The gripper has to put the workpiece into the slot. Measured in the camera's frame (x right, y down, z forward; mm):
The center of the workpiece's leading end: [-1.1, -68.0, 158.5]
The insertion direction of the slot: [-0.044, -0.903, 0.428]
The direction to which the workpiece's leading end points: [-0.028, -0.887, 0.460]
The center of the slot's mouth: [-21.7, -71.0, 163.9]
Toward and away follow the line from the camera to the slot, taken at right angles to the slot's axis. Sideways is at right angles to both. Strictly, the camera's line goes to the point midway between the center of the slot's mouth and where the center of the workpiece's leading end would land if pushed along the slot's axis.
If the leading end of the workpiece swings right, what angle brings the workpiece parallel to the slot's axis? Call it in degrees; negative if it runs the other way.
-1
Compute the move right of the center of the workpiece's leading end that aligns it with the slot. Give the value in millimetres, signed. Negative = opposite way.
-20
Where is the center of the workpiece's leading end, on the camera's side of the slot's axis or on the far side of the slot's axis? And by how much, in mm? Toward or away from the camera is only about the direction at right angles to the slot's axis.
5 mm to the camera's side
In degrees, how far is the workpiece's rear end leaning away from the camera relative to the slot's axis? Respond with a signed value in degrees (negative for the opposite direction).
-2
